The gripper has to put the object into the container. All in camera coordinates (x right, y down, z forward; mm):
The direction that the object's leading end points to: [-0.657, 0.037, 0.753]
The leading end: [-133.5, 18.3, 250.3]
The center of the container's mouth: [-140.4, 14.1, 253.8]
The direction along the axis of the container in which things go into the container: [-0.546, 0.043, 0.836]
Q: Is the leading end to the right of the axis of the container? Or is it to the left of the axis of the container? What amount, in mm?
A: 3.9 mm right

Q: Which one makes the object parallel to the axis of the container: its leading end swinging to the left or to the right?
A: Right

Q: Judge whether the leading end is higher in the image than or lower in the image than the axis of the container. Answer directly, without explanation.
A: Lower
